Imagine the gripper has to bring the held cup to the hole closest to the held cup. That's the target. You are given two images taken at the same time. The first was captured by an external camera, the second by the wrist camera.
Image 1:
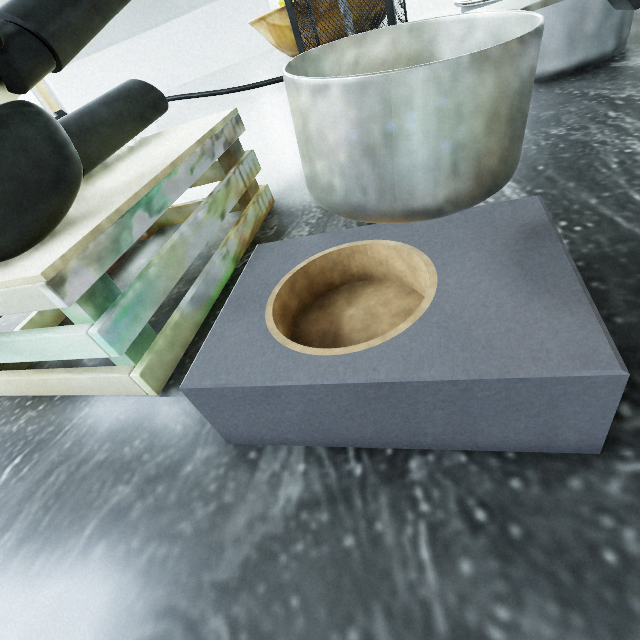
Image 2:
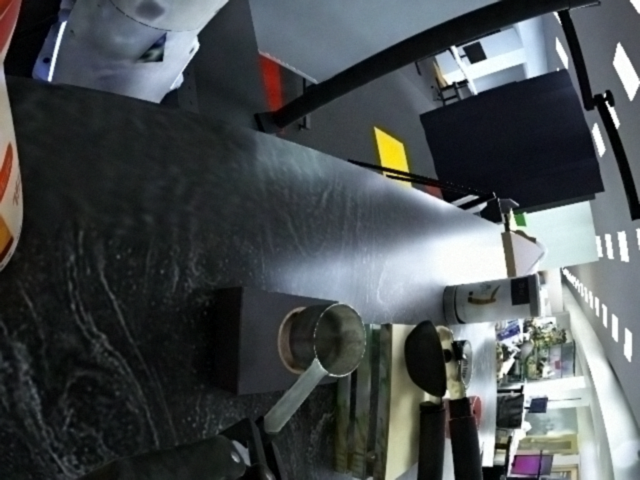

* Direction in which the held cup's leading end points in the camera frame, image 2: [-0.67, 0.21, 0.72]
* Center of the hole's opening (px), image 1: (346, 289)
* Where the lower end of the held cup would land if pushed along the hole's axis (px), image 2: (282, 337)
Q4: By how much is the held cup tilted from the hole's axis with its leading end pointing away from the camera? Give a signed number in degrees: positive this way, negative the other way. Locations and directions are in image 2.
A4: 6.8
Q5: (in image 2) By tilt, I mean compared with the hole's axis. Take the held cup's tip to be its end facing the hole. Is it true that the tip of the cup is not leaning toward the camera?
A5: Yes
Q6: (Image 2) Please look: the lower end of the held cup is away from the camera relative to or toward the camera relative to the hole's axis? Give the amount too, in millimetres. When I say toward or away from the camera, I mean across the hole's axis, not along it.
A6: Toward, 21.2 mm
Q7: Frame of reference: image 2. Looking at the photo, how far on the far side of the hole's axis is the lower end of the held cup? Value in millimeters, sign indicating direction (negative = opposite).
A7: -21.2
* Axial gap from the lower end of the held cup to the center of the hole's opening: 29.7 mm
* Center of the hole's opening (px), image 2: (303, 340)
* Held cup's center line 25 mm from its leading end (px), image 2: (343, 340)
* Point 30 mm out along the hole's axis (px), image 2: (335, 342)
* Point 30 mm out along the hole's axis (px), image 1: (315, 191)
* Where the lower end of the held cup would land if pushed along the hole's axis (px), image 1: (422, 285)
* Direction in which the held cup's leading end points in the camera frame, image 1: [0.18, 0.72, 0.68]
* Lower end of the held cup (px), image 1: (405, 178)
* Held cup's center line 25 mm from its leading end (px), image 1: (402, 33)
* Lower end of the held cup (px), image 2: (314, 339)
